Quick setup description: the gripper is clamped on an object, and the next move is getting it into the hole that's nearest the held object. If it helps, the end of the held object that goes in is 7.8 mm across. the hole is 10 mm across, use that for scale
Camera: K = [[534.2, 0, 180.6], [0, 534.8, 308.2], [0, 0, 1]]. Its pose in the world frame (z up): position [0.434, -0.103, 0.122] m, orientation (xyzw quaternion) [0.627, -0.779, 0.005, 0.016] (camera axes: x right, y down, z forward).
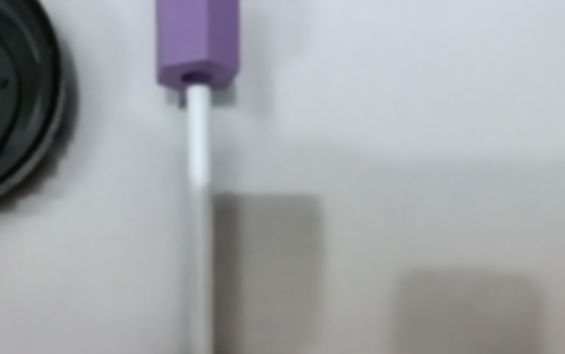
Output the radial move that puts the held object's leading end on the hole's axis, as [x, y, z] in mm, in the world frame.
[0.1, 0.5, 1.5]
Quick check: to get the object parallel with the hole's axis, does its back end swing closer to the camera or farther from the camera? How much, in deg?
2° closer
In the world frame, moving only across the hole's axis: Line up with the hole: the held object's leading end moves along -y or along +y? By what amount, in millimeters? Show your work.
Move right ≈ -0.4 mm, along [-0.20, -0.98, 0.07]
Move farther from the camera ≈ -1.6 mm, along [-0.01, -0.06, -1.00]
y: -0.4 × -0.98 + -1.6 × -0.06 = 0.5 mm
Answer: 0.5 mm +y
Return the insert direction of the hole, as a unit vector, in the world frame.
[0.98, -0.20, 0.00]
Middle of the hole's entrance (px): (197, 78)
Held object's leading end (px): (198, 89)
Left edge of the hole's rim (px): (181, 78)
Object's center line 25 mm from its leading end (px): (198, 168)
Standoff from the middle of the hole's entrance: 3.0 mm
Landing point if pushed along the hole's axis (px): (198, 80)
